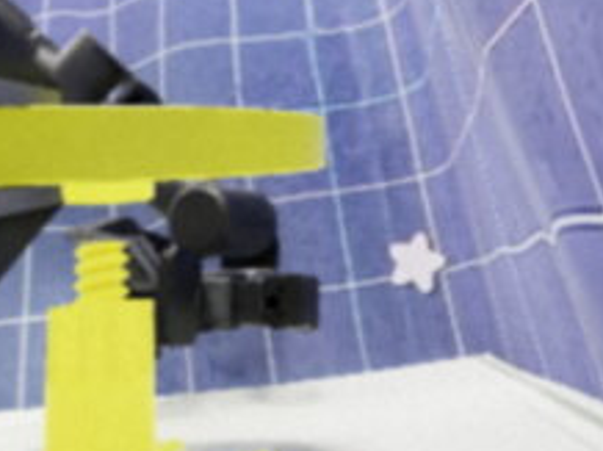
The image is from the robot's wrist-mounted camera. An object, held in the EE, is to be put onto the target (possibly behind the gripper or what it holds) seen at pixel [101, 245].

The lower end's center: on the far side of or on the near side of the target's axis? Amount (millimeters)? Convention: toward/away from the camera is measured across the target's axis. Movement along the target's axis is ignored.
Unclear from this view: probably between 14.0 mm to the near side and 15.0 mm to the far side. I'd look again from closer, or from another side.

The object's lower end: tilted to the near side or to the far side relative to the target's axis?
Far side
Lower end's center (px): [105, 200]
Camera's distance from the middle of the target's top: 24.6 cm
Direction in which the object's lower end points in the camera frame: [0.02, 1.00, -0.02]
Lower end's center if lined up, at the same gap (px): [102, 200]
